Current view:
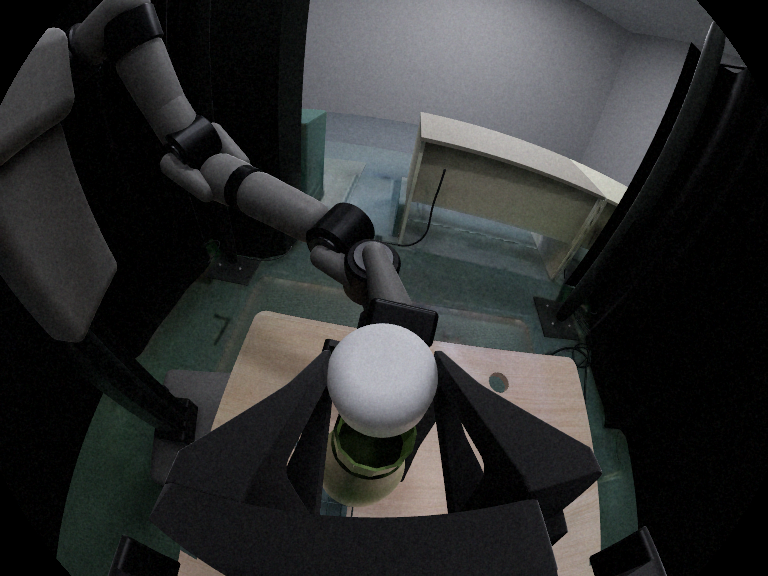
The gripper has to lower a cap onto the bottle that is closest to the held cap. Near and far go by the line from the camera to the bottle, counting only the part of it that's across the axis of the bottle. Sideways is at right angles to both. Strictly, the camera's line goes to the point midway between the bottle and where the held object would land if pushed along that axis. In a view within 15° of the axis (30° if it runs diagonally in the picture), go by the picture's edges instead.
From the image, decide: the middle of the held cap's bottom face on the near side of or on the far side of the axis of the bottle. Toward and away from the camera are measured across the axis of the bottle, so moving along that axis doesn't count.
Far side

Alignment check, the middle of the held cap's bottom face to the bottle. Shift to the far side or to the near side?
Near side

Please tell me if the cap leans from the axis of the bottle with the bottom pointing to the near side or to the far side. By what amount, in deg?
Far side, 7°

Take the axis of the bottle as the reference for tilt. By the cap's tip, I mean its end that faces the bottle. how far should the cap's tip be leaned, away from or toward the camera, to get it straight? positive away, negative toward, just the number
-7°

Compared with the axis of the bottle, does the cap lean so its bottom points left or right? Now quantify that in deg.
Right, 5°

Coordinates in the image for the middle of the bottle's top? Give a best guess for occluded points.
[376, 431]

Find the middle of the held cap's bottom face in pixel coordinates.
[381, 390]

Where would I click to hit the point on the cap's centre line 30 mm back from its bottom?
[383, 364]

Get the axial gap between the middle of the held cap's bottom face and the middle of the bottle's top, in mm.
9 mm

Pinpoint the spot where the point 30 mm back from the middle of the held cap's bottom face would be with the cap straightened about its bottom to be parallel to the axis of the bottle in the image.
[393, 359]

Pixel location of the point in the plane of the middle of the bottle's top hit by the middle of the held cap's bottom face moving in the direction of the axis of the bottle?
[379, 397]
